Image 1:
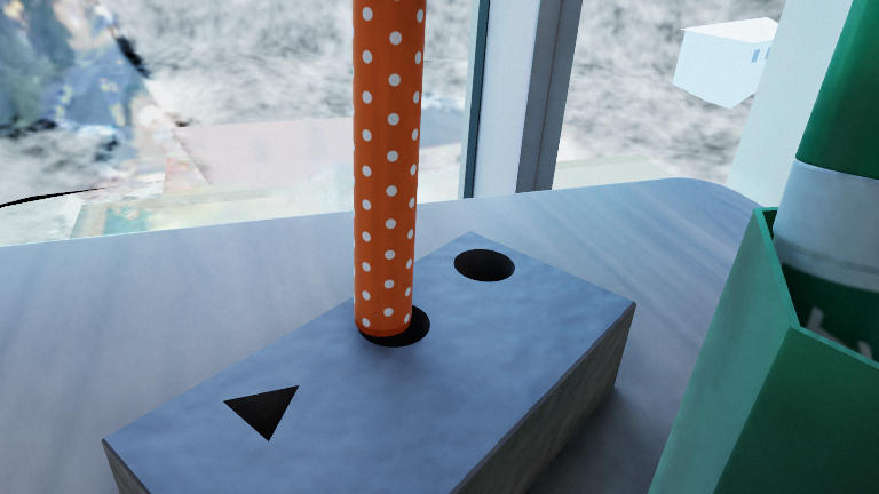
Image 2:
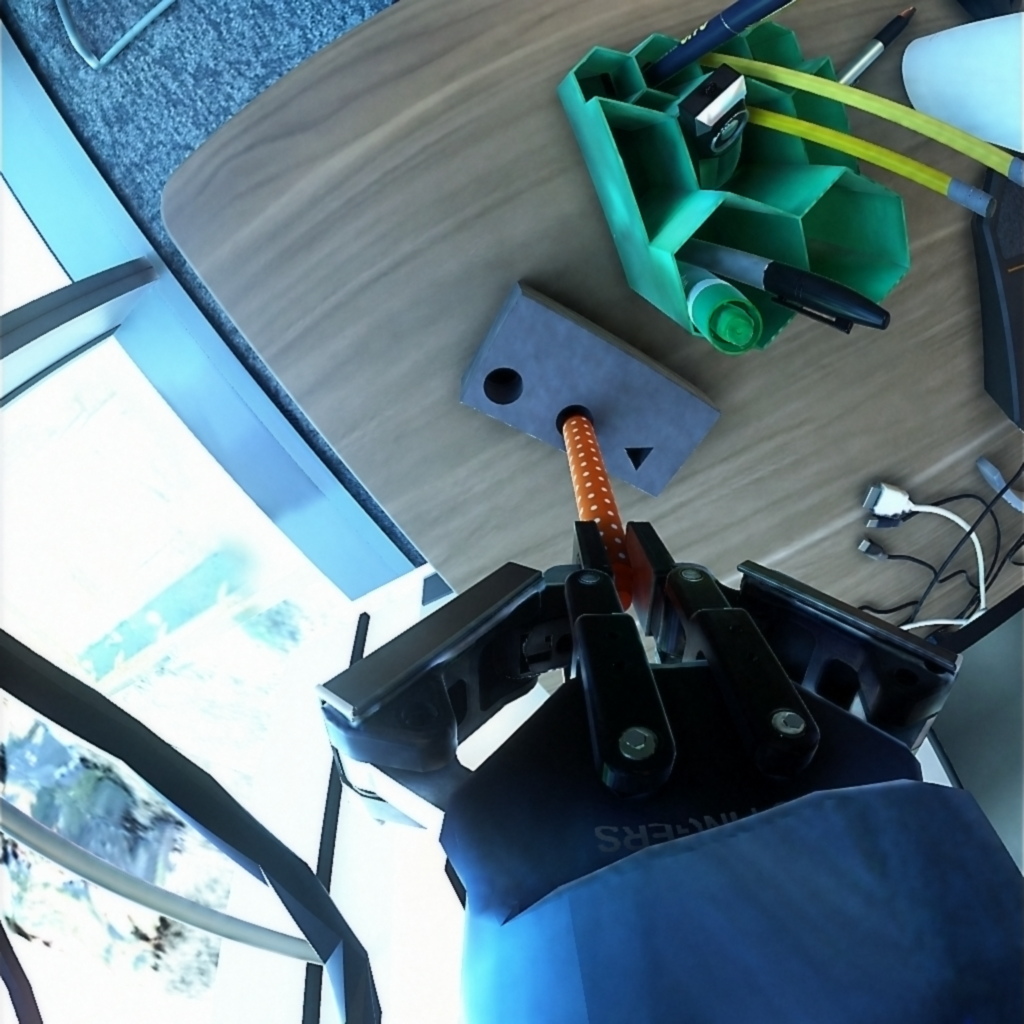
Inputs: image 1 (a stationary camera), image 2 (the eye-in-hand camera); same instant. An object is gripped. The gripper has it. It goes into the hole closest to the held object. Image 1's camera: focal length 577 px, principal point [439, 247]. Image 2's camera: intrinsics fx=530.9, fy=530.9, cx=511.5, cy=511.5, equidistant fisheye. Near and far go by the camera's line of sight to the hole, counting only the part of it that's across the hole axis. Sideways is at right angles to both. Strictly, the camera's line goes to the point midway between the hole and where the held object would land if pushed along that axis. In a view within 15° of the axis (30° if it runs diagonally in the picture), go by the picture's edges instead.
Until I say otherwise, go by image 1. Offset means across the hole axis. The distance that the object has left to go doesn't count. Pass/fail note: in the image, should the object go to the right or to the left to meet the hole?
To the right
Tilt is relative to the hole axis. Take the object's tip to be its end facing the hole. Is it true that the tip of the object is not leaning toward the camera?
No
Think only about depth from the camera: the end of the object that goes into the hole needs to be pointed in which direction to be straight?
Away from the camera
